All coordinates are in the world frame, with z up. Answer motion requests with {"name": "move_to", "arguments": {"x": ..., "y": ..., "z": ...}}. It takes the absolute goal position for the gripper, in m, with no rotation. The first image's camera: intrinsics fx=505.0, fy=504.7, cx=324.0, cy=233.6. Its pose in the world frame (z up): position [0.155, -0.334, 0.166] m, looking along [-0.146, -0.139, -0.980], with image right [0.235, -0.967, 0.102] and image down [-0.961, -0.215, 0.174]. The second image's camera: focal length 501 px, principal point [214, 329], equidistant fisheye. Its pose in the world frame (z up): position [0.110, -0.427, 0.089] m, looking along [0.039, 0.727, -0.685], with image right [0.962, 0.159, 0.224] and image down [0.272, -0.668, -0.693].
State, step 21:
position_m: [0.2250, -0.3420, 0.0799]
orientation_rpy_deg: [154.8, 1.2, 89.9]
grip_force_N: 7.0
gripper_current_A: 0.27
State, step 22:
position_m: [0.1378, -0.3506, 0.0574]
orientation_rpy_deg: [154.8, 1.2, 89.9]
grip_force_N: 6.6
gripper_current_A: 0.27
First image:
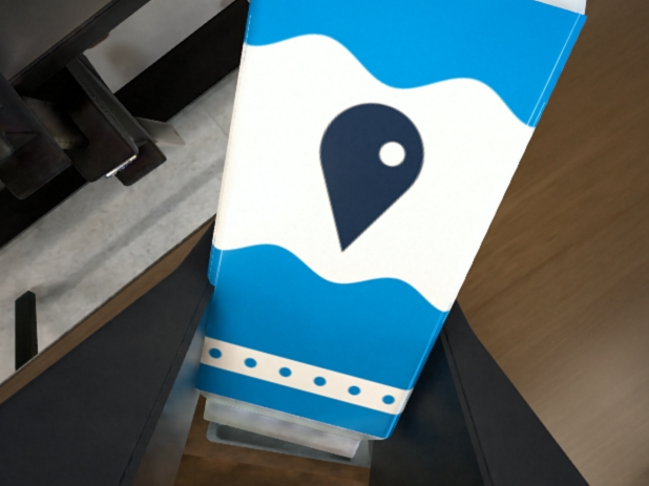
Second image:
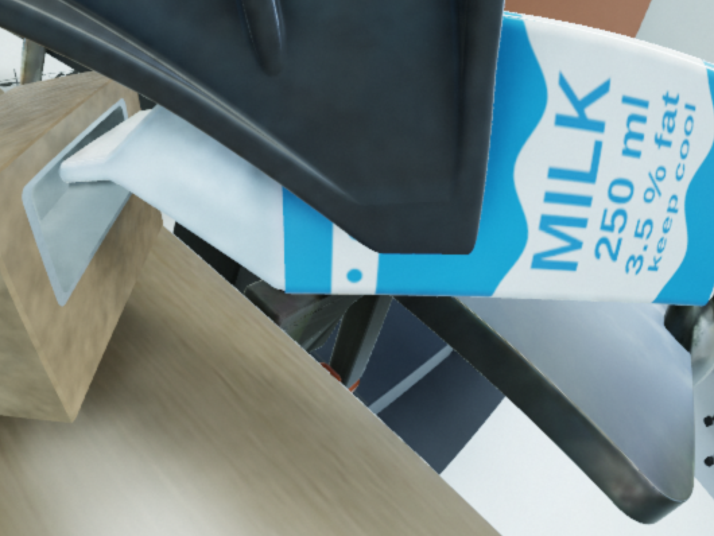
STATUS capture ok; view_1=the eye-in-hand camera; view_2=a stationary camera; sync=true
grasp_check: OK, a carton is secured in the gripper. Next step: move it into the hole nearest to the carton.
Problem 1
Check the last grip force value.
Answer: 6.6 N
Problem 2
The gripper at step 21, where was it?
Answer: [0.2250, -0.3420, 0.0799]
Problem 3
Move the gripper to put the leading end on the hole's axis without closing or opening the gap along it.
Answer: {"name": "move_to", "arguments": {"x": 0.1400, "y": -0.3550, "z": 0.0514}}
